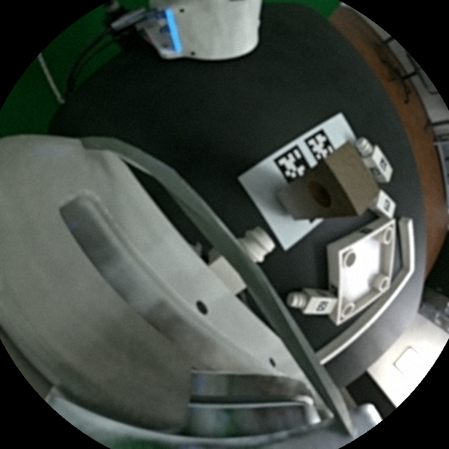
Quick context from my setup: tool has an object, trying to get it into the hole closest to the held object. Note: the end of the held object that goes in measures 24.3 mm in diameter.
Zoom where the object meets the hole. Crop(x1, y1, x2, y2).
crop(190, 110, 380, 300)
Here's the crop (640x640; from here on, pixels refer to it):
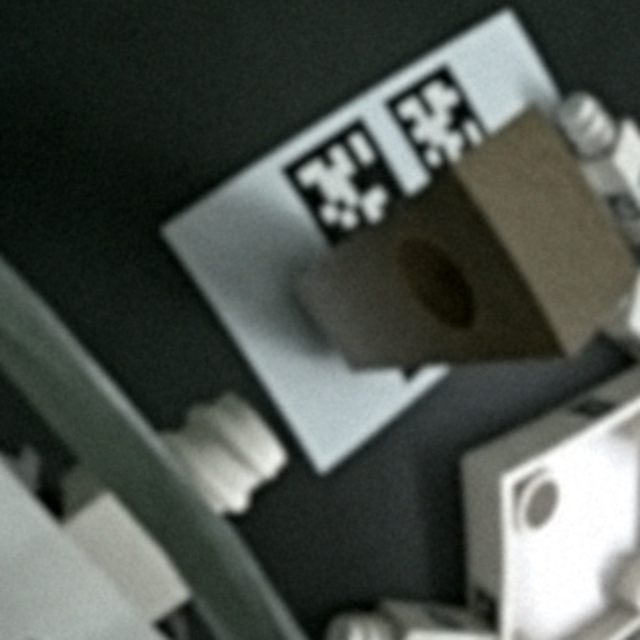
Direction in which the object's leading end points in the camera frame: [0.78, -0.62, -0.01]
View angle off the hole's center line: 61 degrees
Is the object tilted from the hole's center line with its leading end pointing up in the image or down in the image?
Up
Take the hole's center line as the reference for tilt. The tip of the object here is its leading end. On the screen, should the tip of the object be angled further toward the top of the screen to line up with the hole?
No
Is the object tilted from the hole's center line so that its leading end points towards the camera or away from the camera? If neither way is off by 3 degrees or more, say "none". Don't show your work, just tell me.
none
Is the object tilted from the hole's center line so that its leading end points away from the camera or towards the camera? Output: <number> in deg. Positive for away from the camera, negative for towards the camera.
+1
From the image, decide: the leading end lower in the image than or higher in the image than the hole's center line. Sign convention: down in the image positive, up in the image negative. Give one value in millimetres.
+0.2
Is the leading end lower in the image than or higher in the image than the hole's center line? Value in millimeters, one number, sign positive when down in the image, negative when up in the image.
+0.2
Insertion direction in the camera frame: [0.81, -0.59, -0.04]
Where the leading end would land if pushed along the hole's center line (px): (428, 291)
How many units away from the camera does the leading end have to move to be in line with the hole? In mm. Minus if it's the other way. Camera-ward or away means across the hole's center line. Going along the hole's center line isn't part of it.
-5.7
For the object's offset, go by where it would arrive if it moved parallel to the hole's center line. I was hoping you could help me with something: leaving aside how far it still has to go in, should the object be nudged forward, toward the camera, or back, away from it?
forward
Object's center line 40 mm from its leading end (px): (116, 536)
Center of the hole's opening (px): (436, 284)
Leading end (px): (256, 426)
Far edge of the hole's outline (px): (417, 300)
